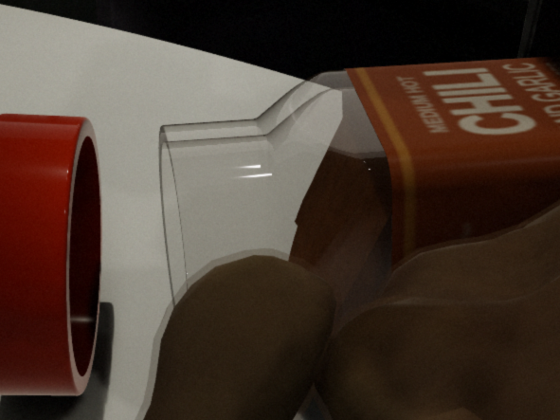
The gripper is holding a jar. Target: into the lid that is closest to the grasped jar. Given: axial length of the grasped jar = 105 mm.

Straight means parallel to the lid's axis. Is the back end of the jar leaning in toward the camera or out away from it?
toward

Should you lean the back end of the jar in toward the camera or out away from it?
away

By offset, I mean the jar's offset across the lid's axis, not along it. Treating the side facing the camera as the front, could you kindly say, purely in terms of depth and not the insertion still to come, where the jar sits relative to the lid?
In front of it

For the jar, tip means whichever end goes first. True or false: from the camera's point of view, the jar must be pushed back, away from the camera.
True

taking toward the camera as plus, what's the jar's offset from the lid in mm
+3.4 mm

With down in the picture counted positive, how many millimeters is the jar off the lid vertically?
-2.2 mm

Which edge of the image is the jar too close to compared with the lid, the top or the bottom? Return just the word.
top

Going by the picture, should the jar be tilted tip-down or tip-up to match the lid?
tip-up

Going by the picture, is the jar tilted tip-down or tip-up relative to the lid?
tip-down

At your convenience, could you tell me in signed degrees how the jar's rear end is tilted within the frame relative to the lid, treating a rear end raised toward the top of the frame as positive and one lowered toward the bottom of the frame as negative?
+7°
